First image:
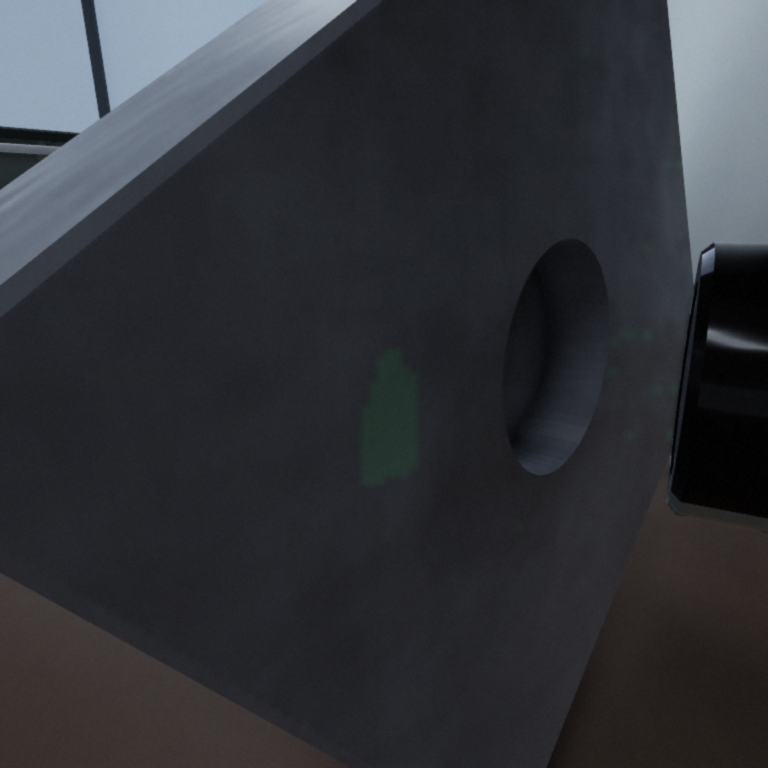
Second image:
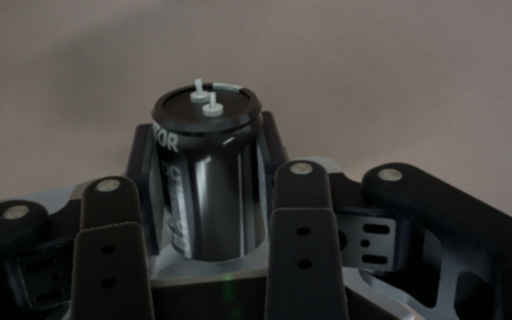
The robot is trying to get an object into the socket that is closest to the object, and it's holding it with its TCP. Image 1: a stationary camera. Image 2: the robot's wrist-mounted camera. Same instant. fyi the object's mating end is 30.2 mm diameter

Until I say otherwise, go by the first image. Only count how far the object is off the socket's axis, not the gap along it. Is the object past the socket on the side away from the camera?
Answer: No
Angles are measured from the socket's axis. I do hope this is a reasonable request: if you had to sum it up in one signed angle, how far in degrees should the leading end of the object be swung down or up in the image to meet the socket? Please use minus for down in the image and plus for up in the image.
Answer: +1.7°
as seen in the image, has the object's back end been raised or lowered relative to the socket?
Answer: it's been raised.
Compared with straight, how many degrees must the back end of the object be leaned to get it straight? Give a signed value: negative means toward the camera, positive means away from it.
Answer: -14.9°
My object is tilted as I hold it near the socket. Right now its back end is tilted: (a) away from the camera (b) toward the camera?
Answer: a
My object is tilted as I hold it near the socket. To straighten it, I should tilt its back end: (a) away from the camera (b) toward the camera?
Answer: b
